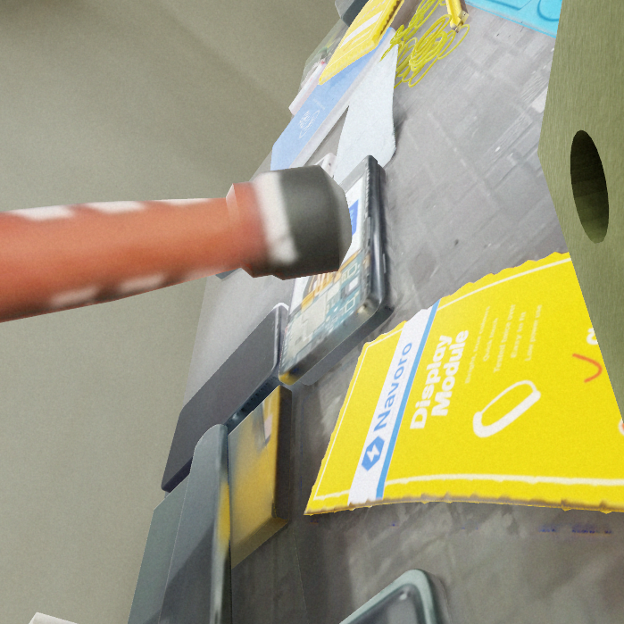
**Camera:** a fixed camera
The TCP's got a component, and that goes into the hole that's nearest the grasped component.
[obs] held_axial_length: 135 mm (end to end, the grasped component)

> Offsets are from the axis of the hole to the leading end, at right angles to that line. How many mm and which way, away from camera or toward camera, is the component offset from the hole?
1.4 mm away from the camera.
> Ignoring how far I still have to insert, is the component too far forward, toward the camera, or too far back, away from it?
It's too far back.
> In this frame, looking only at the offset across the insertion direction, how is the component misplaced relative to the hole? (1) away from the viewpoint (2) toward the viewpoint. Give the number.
1
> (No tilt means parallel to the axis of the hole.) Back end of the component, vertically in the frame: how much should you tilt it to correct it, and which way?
6°, down
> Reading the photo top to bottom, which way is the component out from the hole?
Toward the top
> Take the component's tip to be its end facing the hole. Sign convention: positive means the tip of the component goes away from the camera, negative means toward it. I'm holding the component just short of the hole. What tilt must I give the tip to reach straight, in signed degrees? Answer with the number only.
-13
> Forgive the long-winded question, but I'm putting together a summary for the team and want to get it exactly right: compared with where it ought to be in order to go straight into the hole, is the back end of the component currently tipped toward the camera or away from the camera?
Toward
